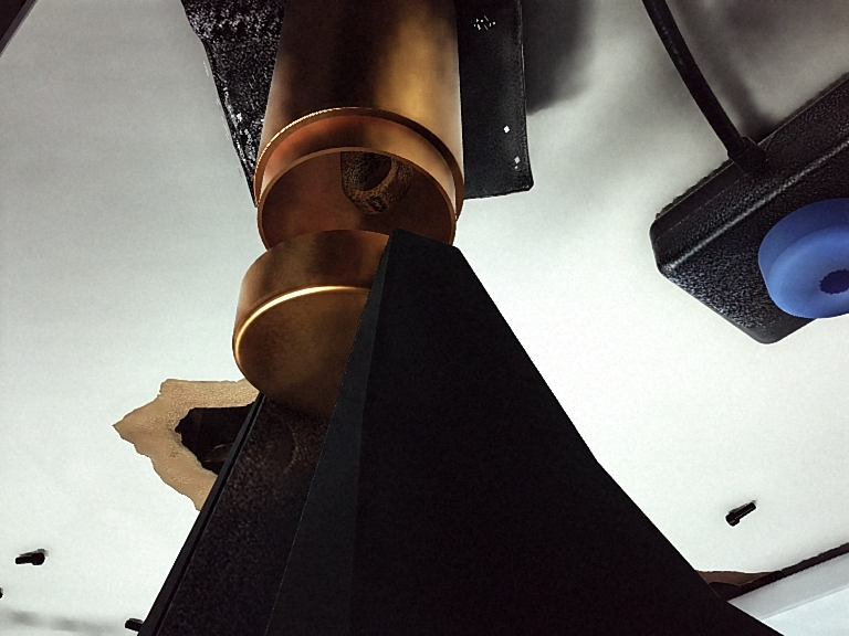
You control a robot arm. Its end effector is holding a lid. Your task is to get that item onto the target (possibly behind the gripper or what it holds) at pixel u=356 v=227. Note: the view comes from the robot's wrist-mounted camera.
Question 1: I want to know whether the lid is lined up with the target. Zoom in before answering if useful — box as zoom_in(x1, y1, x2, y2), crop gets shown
zoom_in(130, 20, 550, 440)
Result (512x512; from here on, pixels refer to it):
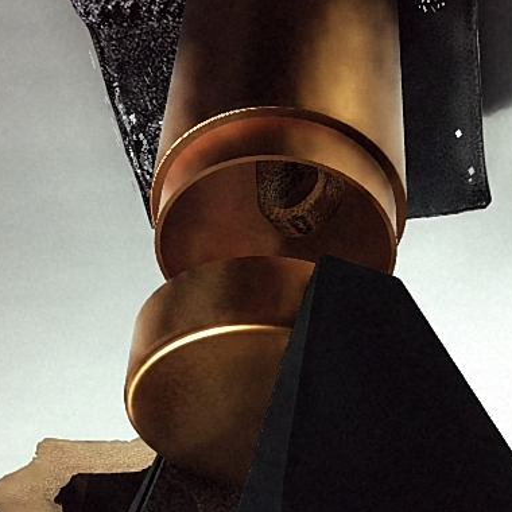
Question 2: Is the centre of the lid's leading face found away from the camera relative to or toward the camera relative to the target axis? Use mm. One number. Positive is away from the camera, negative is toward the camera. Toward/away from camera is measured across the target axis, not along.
6.6
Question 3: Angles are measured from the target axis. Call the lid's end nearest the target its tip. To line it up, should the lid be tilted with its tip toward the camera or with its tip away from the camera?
Tilt it 4° with its tip away from the camera.
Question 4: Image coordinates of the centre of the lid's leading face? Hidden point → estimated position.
(269, 348)
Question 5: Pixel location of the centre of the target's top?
(276, 253)
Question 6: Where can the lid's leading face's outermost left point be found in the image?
(132, 339)
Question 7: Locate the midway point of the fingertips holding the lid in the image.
(269, 344)
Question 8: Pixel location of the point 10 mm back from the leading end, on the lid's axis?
(265, 413)
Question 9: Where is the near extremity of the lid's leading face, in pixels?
(275, 254)
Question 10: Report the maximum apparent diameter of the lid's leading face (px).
271
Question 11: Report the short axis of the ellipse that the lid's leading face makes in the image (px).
171
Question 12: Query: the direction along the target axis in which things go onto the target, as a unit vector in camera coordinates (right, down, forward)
[0.00, -0.74, 0.68]
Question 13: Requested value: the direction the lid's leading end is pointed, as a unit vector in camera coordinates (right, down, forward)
[0.00, -0.78, 0.62]
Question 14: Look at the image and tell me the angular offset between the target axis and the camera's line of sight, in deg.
42
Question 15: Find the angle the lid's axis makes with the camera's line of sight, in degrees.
51
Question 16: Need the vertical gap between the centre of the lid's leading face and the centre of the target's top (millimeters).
10.2
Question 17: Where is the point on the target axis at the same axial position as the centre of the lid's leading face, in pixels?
(272, 310)
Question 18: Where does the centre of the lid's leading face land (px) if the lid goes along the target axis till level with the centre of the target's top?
(273, 291)
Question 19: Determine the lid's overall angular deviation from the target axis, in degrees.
4
